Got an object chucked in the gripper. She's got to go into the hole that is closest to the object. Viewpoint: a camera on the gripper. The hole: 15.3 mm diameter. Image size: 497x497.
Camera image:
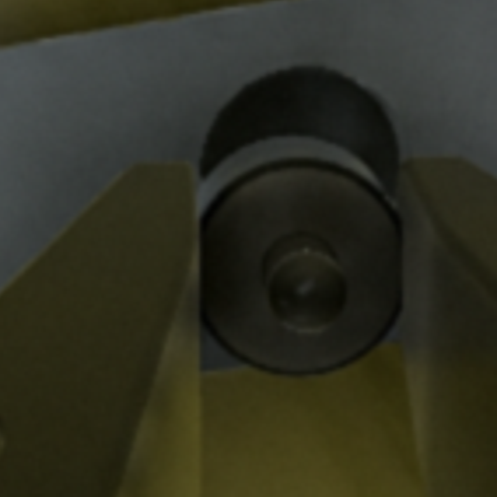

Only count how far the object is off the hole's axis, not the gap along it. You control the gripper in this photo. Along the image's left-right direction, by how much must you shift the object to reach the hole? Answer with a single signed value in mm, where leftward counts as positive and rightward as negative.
-1.4 mm

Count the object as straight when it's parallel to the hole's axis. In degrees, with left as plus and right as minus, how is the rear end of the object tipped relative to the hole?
-2°

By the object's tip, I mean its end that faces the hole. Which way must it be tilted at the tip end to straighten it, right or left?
right

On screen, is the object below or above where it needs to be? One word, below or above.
below

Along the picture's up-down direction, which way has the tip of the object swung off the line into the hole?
Upward

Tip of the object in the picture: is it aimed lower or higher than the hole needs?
higher
